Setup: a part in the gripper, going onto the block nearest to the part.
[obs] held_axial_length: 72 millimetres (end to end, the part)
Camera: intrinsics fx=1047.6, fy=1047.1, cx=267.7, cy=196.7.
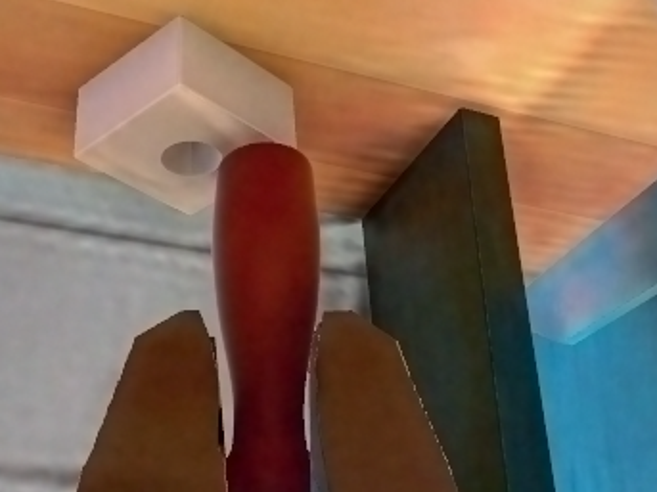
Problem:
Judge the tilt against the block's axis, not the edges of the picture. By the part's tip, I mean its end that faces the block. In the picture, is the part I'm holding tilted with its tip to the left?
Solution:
No
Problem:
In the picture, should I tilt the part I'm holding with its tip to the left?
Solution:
Yes
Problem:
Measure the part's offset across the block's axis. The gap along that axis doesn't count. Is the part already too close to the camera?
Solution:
Yes
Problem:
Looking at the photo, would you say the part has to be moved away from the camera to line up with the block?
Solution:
Yes
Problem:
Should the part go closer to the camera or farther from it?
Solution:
Farther
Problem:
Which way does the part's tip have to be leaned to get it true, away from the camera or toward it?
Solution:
Toward
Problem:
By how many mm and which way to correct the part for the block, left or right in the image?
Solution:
14 mm left
